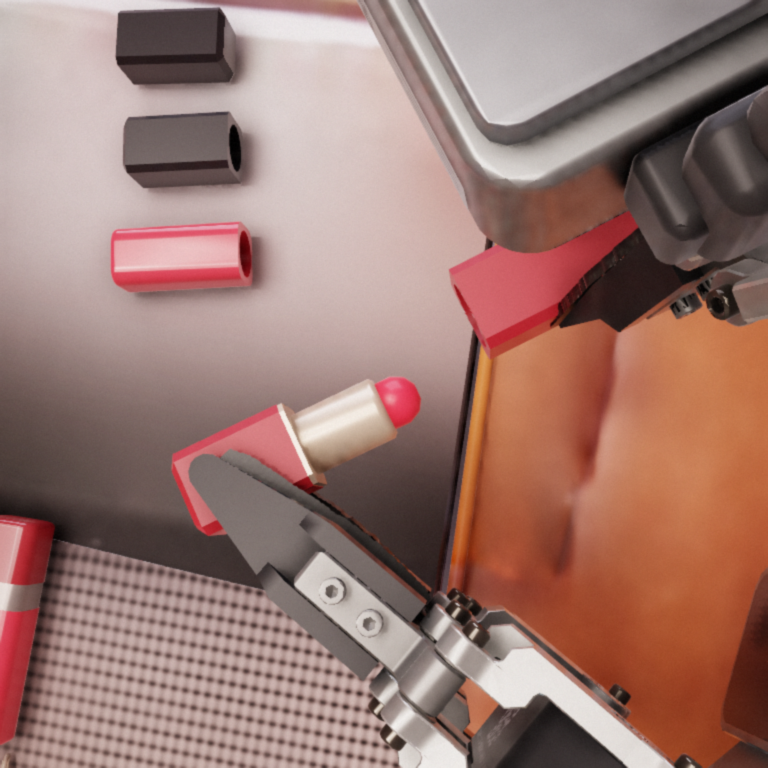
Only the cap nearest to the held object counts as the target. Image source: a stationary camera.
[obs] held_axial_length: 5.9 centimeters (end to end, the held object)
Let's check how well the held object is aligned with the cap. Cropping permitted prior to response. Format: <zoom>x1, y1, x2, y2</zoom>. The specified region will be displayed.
<zoom>210, 180, 610, 580</zoom>
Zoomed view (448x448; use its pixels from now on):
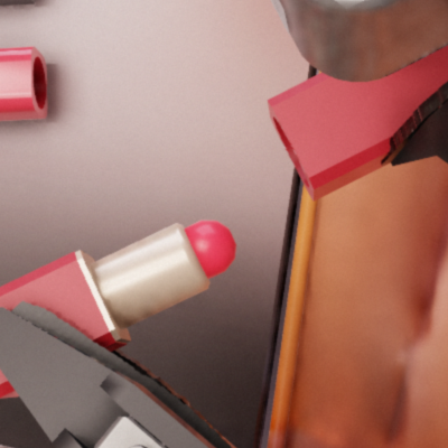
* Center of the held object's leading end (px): (232, 236)
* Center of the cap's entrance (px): (291, 152)
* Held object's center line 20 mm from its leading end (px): (147, 277)
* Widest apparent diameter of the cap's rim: 79 px
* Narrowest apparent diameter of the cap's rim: 6 px
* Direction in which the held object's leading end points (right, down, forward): [0.90, -0.43, -0.01]
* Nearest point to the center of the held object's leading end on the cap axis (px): (210, 193)
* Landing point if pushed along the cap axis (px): (312, 196)

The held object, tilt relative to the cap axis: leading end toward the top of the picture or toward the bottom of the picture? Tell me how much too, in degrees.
1° down

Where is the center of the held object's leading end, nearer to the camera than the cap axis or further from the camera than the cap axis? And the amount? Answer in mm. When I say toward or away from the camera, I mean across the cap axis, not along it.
Hard to tell from this view: probably between 5.0 mm nearer and 9.0 mm further. I'd look again from closer, or from another side.

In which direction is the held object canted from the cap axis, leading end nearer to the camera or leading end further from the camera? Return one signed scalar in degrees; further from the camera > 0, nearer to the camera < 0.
2

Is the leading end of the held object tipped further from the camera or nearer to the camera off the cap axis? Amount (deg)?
2° further

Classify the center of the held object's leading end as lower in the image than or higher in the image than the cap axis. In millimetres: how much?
10.2 mm lower

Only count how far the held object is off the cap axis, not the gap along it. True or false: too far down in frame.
True
